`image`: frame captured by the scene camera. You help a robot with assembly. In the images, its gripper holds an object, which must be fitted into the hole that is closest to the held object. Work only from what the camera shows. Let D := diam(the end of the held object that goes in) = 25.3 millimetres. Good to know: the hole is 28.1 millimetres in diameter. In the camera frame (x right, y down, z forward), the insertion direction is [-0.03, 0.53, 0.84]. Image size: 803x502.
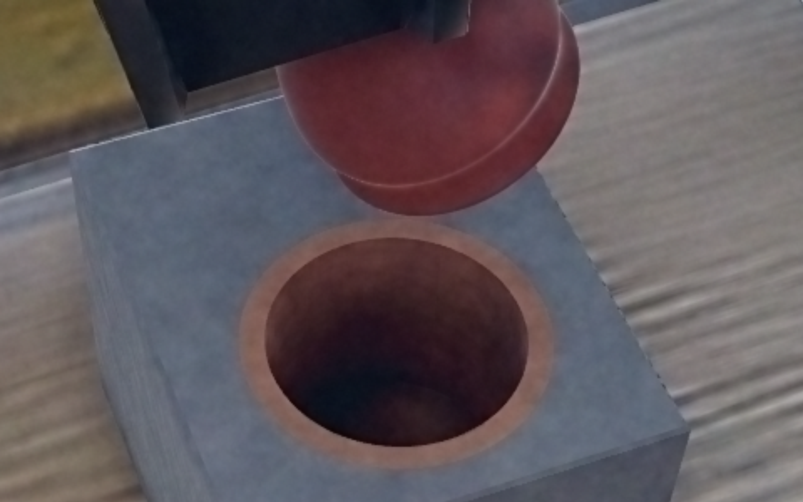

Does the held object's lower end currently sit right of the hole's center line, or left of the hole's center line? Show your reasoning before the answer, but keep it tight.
Bottom at [453, 100], hole at [396, 338]
Gap along the axis ≈ 35.8 mm
Pushed straight in, it lands at [430, 344]
Its miss has a component of 34.0 px right
Scale that way ≈ 9.4 px/mm
Offset = 34.0 / 9.4 = 3.6 mm
=> Right
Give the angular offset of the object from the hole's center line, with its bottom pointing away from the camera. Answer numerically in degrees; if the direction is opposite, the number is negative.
+11
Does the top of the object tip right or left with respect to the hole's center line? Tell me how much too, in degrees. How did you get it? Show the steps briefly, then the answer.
Bottom at [453, 100]
10 mm back along its center line: [410, 37]
If it were straight, that would be at [460, 16]
The difference has a component of 48.8 px left
At about 11.59 px/mm, that's 48.8 / 11.59 = 4.2 mm
Its top leans asin(4.2 / 10) = 25° that way, so its bottom points right
=> Left, 25°
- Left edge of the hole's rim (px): [265, 328]
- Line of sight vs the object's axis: 41°
